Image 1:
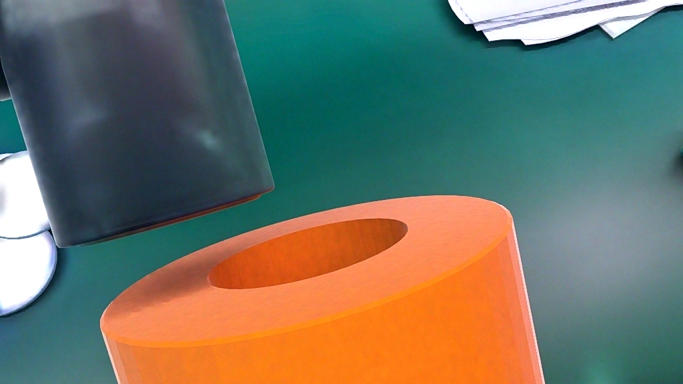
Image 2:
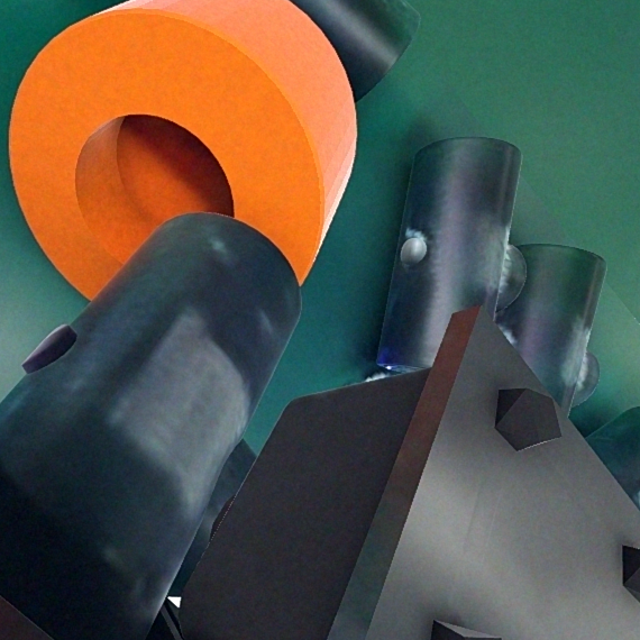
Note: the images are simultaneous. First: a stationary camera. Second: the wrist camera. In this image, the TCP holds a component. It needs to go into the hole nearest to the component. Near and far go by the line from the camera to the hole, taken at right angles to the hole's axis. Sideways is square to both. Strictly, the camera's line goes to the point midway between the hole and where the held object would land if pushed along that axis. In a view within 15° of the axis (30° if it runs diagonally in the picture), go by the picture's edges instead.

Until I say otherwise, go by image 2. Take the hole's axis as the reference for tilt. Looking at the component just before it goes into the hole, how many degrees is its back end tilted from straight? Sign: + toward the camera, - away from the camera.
-5°
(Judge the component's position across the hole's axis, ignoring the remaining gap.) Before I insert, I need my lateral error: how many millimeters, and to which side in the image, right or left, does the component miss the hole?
30.3 mm, right
